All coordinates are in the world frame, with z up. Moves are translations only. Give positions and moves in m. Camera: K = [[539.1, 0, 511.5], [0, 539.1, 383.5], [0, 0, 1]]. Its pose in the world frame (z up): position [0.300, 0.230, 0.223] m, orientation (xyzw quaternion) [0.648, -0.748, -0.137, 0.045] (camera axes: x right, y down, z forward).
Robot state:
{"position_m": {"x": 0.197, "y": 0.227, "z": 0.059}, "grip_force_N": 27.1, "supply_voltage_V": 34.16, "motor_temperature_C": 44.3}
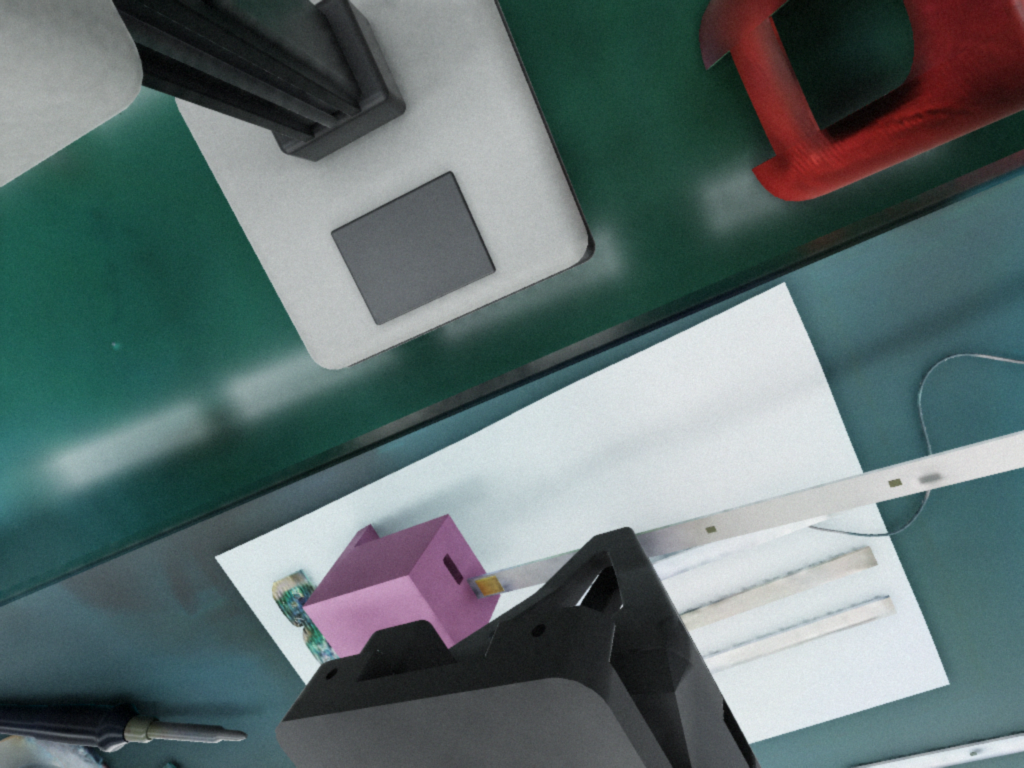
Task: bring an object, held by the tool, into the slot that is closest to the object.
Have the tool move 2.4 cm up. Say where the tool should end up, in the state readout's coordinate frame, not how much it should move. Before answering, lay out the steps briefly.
Now at {"x": 0.197, "y": 0.227, "z": 0.059}
Move by {"x": 0.000, "y": 0.000, "z": 0.024}
x: 0.197 + 0.000 = 0.197
y: 0.227 + 0.000 = 0.227
z: 0.059 + 0.024 = 0.083
Final answer: {"x": 0.197, "y": 0.227, "z": 0.083}

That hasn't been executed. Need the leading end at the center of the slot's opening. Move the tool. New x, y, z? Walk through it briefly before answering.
Now at {"x": 0.197, "y": 0.227, "z": 0.059}
Move by {"x": 0.011, "y": 0.005, "z": 0.003}
x: 0.197 + 0.011 = 0.208
y: 0.227 + 0.005 = 0.232
z: 0.059 + 0.003 = 0.062
Final answer: {"x": 0.208, "y": 0.232, "z": 0.062}

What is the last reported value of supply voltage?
34.16 V
